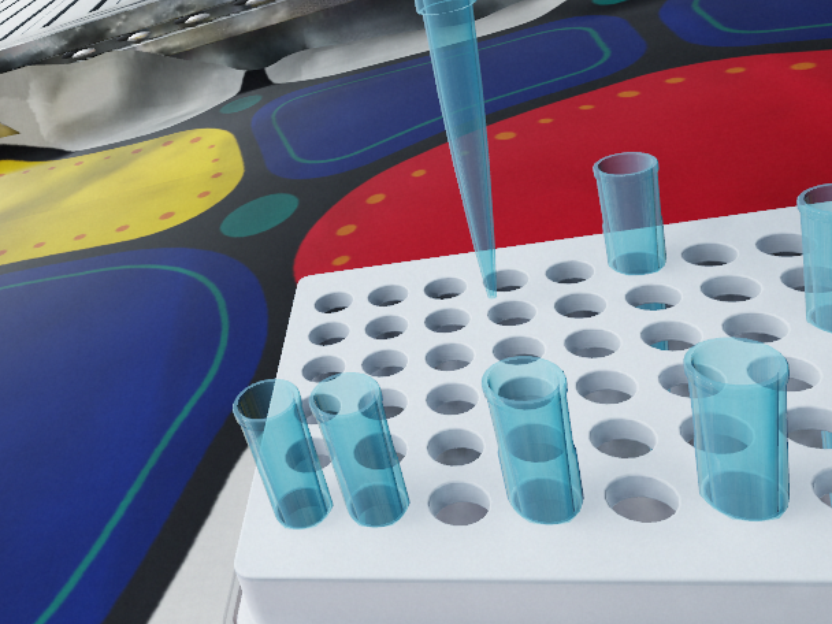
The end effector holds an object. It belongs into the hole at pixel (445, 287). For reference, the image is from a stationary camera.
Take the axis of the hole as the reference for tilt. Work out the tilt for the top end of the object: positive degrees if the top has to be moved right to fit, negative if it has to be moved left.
-2°
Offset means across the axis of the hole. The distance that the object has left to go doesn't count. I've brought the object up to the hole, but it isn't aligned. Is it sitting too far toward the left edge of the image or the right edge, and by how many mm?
The right edge, 7.4 mm
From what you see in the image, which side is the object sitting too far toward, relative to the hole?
The right
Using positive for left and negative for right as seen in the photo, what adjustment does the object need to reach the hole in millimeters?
+7.4 mm
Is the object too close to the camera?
Yes.
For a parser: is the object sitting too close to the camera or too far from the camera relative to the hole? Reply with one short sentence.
It is too close to the camera.
